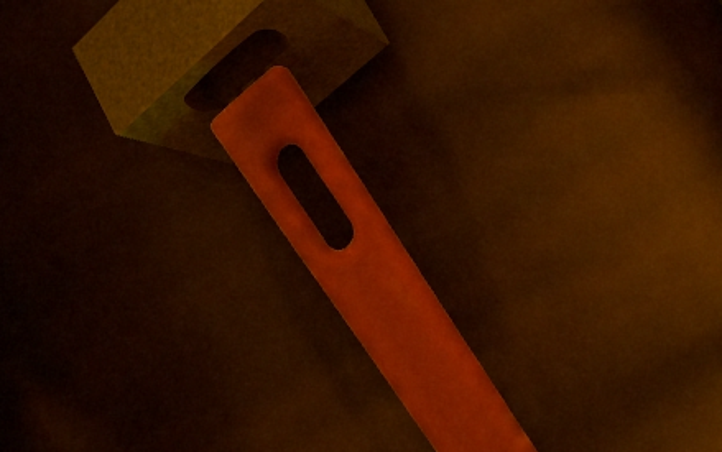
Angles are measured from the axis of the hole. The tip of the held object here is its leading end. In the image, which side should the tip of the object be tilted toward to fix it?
Right
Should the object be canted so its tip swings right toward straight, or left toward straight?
Right
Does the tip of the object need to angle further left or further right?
Further right
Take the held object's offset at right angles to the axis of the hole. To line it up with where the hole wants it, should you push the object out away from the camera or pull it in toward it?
Push out
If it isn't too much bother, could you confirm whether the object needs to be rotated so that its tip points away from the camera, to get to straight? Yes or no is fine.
Yes
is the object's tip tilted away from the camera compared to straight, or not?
no
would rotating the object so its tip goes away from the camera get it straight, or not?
yes
